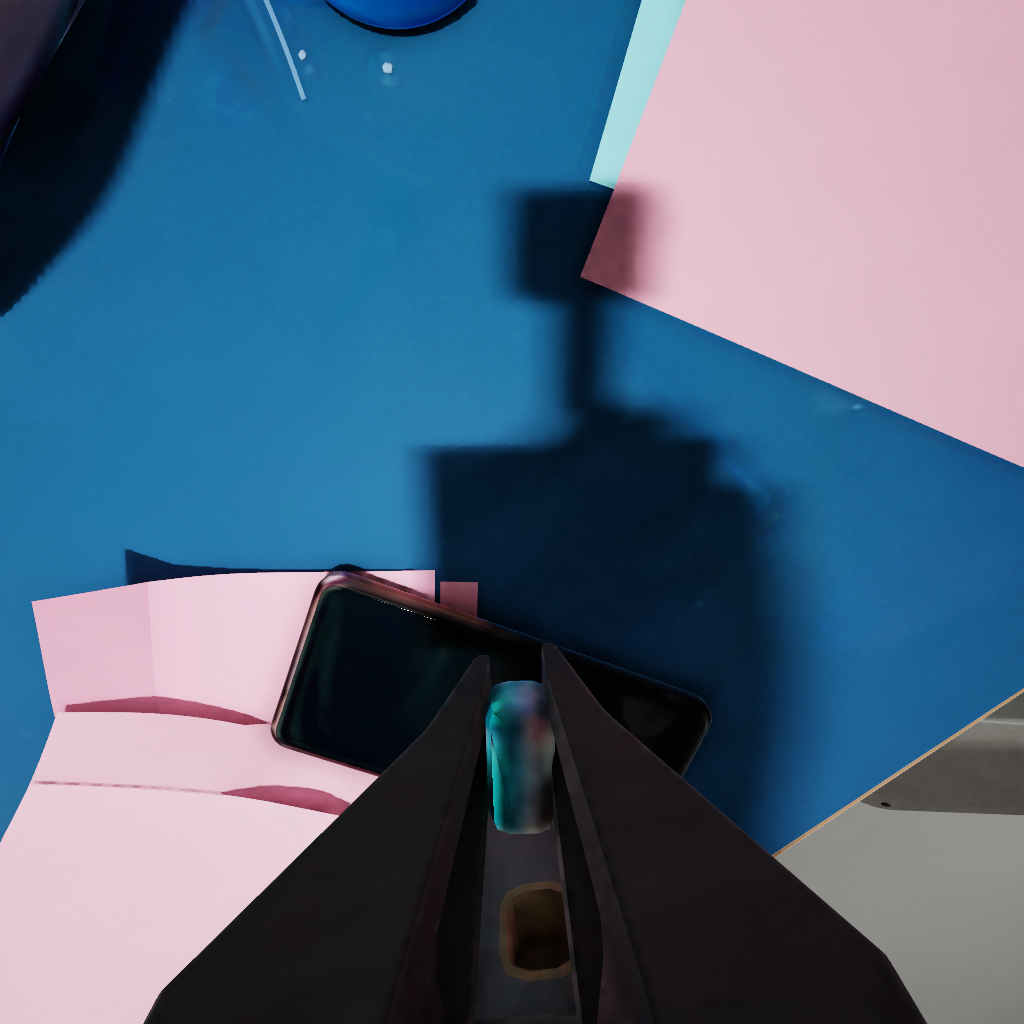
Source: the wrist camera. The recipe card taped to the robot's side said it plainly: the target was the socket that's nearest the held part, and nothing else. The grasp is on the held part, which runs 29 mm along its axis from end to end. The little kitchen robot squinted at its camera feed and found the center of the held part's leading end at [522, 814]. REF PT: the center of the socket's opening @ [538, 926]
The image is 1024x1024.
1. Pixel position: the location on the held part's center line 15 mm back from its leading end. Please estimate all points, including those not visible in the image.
[521, 749]
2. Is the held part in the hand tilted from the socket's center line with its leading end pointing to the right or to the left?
Left
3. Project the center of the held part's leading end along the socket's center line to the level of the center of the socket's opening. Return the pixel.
[539, 927]
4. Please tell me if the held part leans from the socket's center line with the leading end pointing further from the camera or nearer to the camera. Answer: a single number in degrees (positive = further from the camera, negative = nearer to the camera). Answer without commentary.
-7
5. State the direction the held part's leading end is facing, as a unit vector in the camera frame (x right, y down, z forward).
[0.03, 1.00, 0.08]
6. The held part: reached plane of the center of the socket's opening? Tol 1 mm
No
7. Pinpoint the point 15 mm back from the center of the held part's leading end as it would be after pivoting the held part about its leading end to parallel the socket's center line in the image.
[514, 756]
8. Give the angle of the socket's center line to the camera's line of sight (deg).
34°
